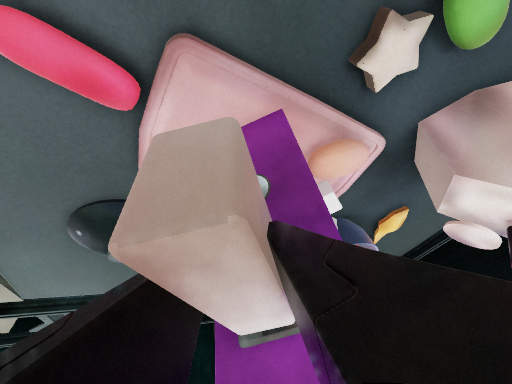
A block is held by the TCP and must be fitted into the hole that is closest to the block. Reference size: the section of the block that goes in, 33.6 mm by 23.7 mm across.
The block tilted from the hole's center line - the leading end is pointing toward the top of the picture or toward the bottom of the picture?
Down
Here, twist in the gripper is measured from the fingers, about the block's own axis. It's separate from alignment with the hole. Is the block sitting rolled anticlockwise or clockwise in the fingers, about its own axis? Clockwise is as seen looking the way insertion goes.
Clockwise
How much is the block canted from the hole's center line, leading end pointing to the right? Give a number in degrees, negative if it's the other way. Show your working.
Leading end at x=262, y=287
50 mm back along its center line: x=222, y=223
If it were straight, that would be at x=196, y=238
The difference has a component of 23.9 px to the right
At about 3.25 px/mm, that's 23.9 / 3.25 = 7.4 mm
Its tail end leans asin(7.4 / 50) = 9° that way, so its leading end points to the left
Answer: -9
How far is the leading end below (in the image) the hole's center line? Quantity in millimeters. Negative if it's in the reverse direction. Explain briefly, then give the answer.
Leading end at x=262, y=287, hole at x=264, y=288
Gap along the axis ≈ 3.3 mm
Pushed straight in, it lands at x=264, y=289
Its miss has a component of 1.0 px toward the bottom of the picture
Scale that way ≈ 2.36 px/mm
Offset = 1.0 / 2.36 = 0.4 mm
Answer: 0.4
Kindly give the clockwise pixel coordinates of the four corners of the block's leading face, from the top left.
x=235, y=257, x=280, y=247, x=297, y=325, x=240, y=336
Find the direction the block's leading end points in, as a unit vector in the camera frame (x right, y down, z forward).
[0.24, 0.66, 0.71]
